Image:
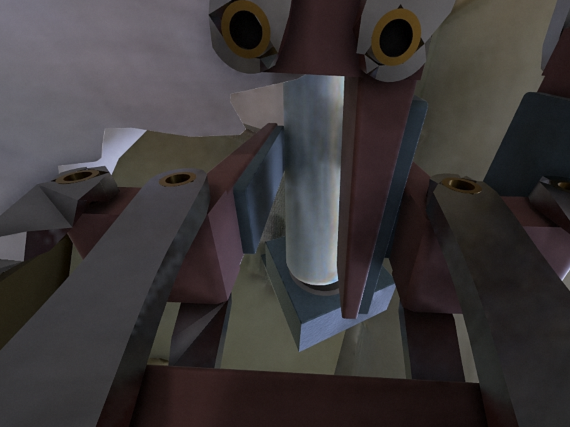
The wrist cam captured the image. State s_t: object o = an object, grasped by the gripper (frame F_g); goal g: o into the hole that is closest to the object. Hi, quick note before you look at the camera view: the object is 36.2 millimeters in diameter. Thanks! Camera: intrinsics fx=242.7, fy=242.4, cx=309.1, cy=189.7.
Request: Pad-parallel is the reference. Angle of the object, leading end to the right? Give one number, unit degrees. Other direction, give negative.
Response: 1
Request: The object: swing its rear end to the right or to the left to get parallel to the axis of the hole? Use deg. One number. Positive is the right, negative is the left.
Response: 5
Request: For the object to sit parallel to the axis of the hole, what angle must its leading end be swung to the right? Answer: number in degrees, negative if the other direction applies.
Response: -5
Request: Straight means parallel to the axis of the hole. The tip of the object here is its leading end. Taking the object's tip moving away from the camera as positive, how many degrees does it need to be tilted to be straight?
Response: 9°
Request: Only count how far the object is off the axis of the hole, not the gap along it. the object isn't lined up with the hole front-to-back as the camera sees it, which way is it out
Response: forward, toward the camera
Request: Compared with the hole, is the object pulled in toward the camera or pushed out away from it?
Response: Pulled in
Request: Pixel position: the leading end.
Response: (318, 263)
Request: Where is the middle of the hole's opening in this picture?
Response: (322, 265)
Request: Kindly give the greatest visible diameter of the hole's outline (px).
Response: 59 px
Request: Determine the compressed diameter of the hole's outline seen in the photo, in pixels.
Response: 46 px
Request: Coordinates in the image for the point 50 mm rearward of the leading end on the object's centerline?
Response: (319, 181)
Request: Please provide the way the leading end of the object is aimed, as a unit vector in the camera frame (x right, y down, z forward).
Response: [0.01, 0.92, 0.39]
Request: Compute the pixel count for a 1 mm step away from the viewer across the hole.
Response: 1.3
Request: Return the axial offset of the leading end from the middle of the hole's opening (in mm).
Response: 12 mm
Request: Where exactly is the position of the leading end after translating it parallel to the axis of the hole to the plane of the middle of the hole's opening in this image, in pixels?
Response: (316, 277)
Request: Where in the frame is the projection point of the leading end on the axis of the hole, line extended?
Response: (324, 251)
